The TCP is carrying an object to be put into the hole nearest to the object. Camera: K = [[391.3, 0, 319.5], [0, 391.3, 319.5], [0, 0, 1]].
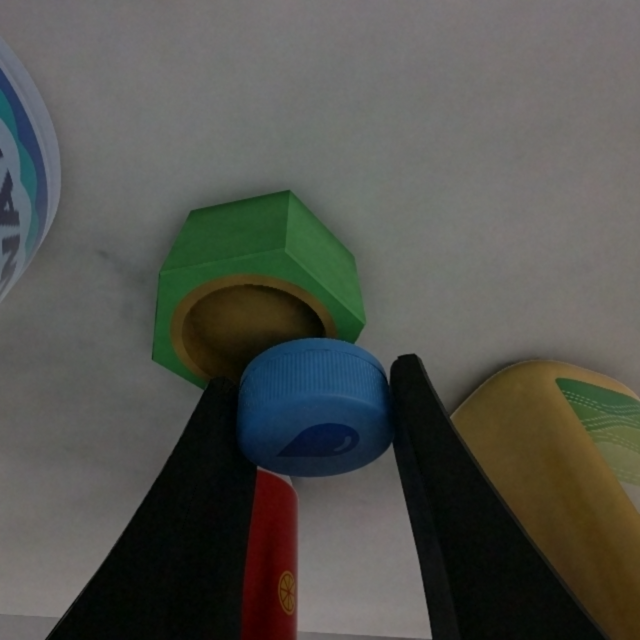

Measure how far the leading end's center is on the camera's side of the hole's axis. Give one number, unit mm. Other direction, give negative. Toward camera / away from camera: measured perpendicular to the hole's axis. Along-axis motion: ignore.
-4
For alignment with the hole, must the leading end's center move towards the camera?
Yes
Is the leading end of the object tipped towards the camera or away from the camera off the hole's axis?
Towards
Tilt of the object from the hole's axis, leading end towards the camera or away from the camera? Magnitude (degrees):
Towards, 2 degrees
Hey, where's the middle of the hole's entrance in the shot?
(255, 343)
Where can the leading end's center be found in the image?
(314, 388)
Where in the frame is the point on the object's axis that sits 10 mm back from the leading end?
(315, 429)
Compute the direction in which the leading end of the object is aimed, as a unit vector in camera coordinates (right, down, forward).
[-0.05, -0.68, 0.73]
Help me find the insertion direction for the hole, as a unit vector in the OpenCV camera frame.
[-0.03, -0.65, 0.76]
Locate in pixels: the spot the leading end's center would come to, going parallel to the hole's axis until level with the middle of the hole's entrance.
(313, 358)
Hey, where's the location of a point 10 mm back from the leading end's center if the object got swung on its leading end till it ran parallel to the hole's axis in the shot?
(314, 427)
